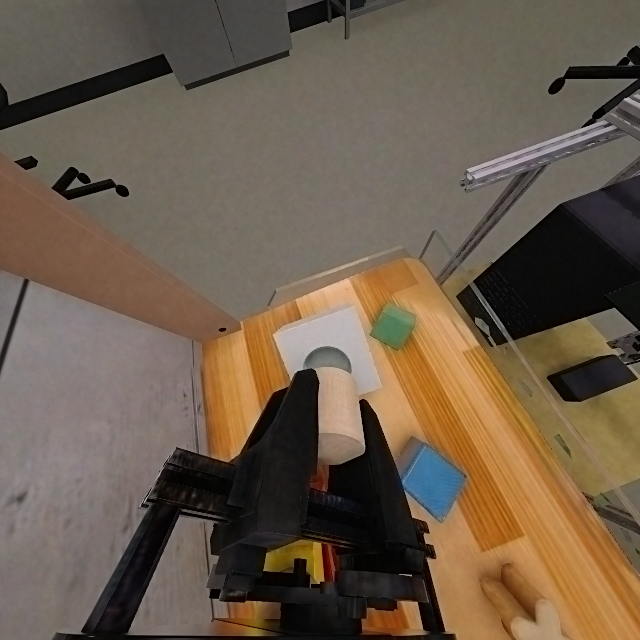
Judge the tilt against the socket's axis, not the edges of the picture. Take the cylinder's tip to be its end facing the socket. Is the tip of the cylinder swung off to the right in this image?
Yes.
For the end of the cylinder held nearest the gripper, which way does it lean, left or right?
left
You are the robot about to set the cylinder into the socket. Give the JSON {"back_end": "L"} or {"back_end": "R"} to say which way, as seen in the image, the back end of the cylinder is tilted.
{"back_end": "L"}
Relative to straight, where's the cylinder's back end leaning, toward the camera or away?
It's leaning away from the camera.
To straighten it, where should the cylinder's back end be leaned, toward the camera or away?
It should be leaned toward the camera.
